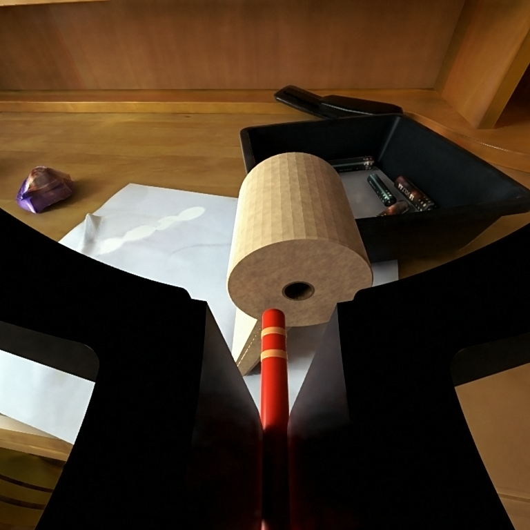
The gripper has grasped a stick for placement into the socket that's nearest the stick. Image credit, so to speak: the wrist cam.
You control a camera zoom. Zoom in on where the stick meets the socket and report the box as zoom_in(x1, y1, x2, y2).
zoom_in(180, 250, 380, 450)
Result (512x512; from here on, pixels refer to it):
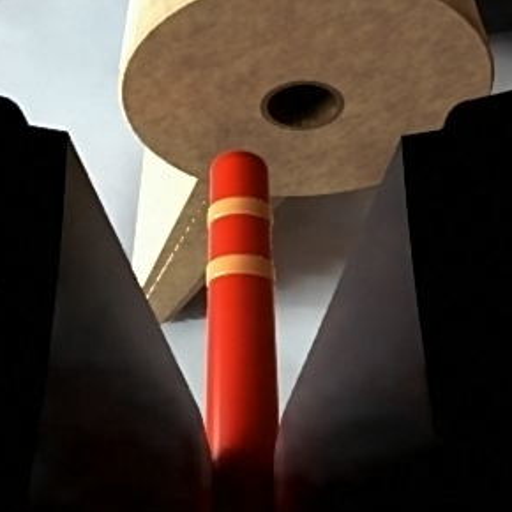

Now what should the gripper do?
Shift the stick 8.2 mm right and 3.2 mm towards the camera. Then guide it straight in.
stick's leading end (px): (239, 161)
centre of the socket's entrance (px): (302, 106)
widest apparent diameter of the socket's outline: 72 px
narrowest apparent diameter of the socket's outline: 42 px
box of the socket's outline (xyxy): [266, 84, 338, 127]
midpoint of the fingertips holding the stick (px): (238, 509)
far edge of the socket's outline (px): (301, 127)
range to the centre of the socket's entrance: 8.5 cm
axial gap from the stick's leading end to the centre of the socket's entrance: 5.7 mm
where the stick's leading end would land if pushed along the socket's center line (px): (239, 123)
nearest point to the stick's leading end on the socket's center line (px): (305, 145)
